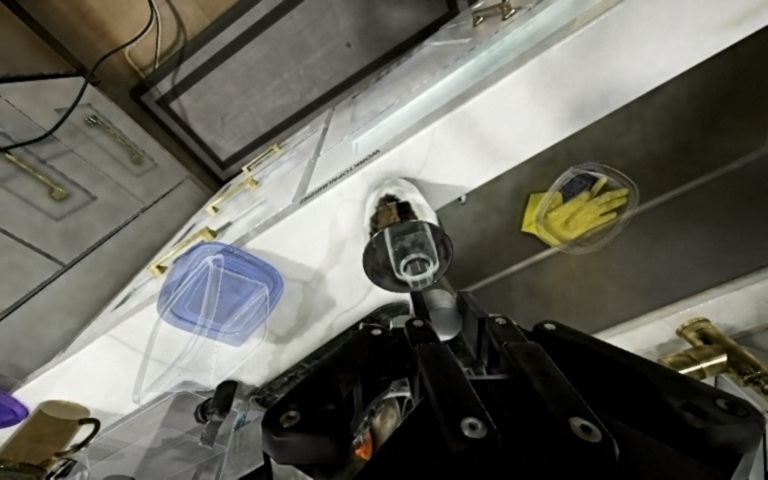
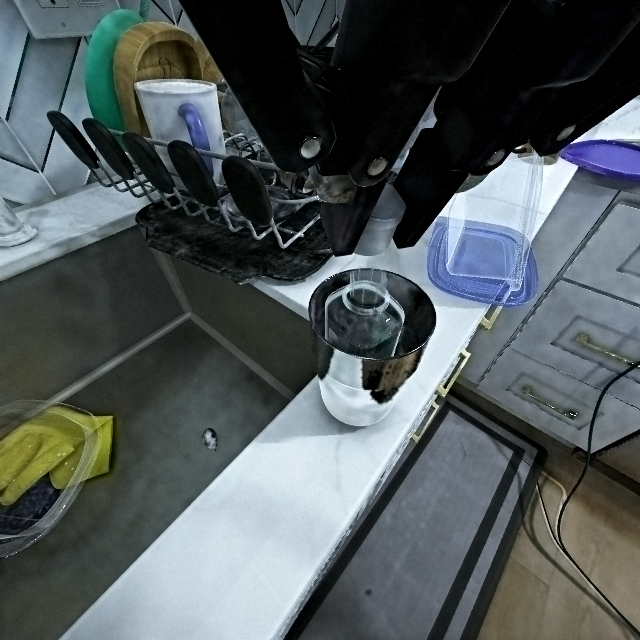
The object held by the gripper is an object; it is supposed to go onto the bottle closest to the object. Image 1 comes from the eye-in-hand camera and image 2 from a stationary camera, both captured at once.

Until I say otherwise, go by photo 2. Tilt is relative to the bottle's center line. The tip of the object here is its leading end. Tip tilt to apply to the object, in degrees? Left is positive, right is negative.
-10°
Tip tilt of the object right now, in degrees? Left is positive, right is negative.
+10°
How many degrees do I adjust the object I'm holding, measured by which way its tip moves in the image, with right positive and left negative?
10°
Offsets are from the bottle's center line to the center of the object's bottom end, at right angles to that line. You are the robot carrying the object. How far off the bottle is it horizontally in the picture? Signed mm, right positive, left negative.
-4.7 mm
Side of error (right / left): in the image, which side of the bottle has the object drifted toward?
Left
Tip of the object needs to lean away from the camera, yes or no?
No
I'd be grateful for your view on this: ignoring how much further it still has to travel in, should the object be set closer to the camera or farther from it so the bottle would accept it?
farther
